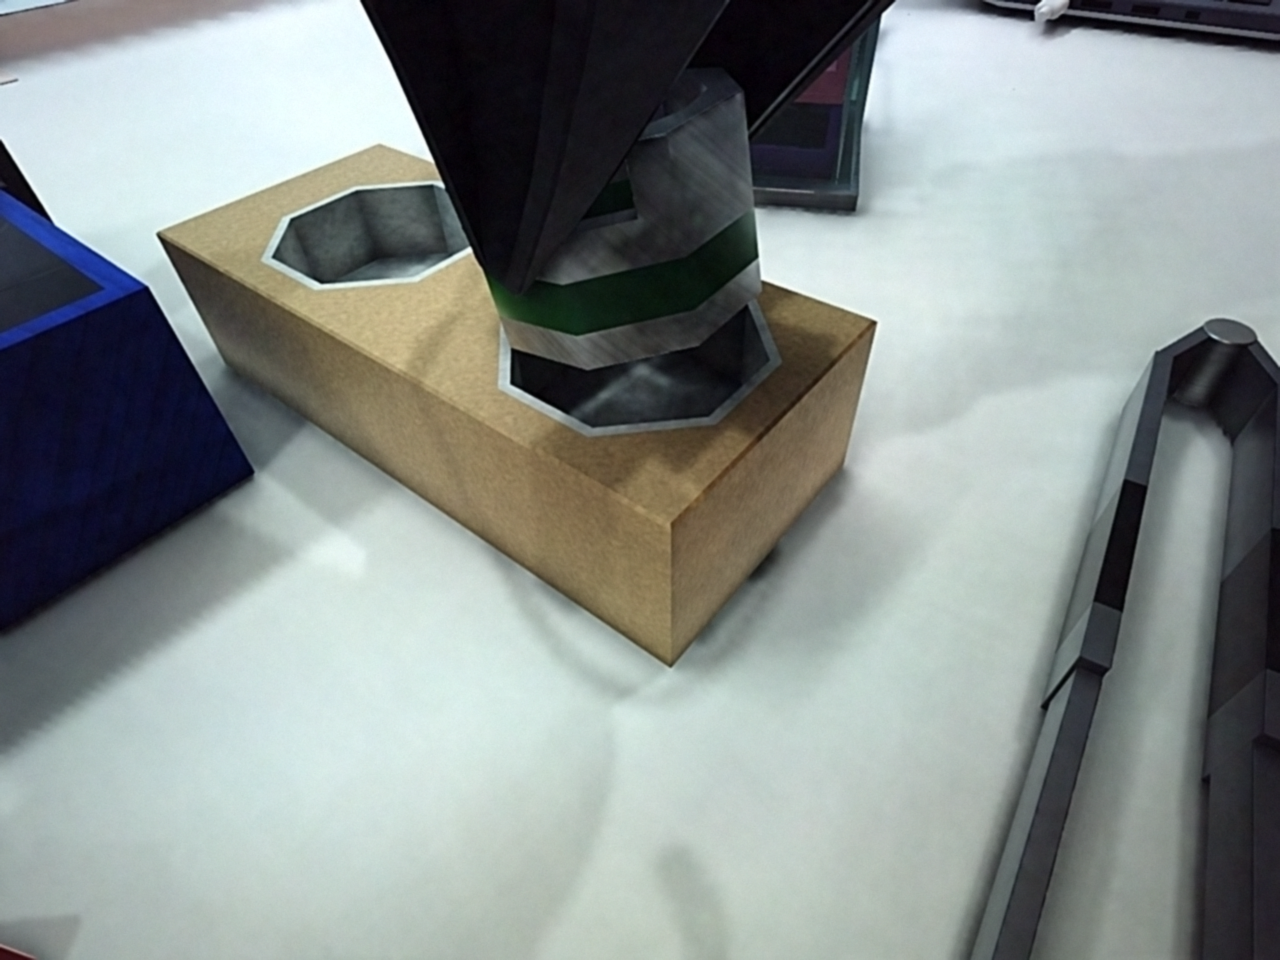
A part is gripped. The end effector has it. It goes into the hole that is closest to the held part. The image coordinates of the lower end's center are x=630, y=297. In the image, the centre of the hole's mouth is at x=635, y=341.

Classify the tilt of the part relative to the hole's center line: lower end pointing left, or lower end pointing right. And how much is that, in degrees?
right, 9°

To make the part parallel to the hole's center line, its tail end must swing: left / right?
right

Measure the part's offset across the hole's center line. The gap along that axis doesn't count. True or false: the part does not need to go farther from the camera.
True

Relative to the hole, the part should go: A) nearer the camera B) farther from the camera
A

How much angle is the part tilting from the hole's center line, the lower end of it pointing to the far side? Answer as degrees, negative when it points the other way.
-6

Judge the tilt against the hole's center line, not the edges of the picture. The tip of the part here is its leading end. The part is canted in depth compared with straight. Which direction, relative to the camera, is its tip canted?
Toward the camera
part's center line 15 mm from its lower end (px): x=611, y=211
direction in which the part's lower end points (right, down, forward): [0.19, 0.75, 0.64]
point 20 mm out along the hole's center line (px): x=631, y=233
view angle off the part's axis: 64°
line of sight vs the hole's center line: 55°
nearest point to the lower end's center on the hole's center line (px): x=634, y=305
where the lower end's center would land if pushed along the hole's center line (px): x=632, y=332
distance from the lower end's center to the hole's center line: 2.6 mm
